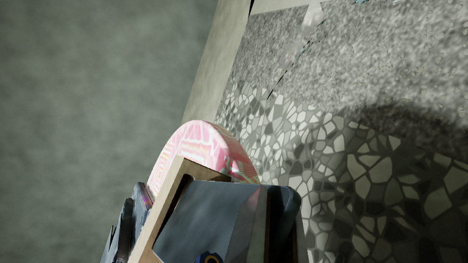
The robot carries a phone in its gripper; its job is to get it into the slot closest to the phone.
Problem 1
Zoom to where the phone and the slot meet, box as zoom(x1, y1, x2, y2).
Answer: zoom(120, 63, 320, 263)
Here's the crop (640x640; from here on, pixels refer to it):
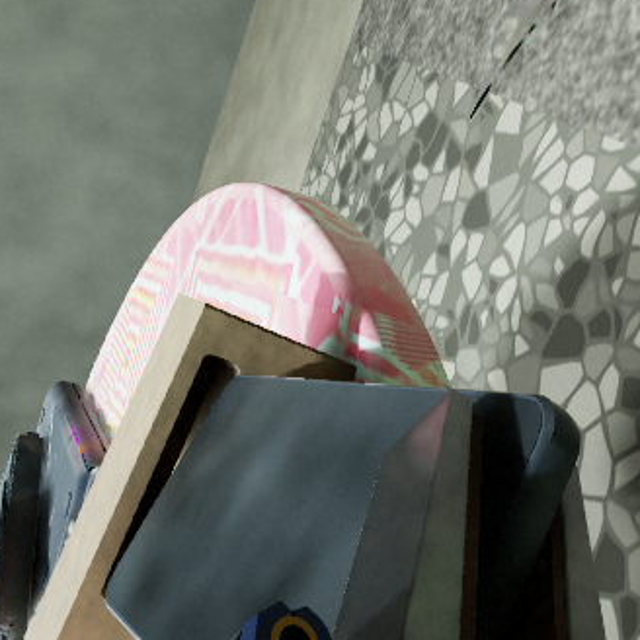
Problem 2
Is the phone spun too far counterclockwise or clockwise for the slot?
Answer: Clockwise
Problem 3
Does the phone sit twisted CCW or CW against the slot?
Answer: It sits twisted 11° CW.
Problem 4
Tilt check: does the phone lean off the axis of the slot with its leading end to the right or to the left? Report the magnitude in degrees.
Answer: 4 degrees left
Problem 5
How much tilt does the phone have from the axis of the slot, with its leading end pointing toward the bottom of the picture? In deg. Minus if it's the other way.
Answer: 8
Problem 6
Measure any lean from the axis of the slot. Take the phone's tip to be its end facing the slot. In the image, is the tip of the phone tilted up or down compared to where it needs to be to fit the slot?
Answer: down
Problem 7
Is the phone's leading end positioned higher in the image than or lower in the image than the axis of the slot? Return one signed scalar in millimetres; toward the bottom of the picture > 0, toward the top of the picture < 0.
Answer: 0.0
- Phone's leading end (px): (178, 485)
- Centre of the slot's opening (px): (172, 478)
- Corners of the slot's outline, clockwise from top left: (205, 351), (242, 366), (138, 608), (97, 597)
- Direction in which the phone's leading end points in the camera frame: [-0.47, 0.13, 0.88]
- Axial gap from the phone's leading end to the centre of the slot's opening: 8.3 mm
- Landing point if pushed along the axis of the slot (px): (172, 478)
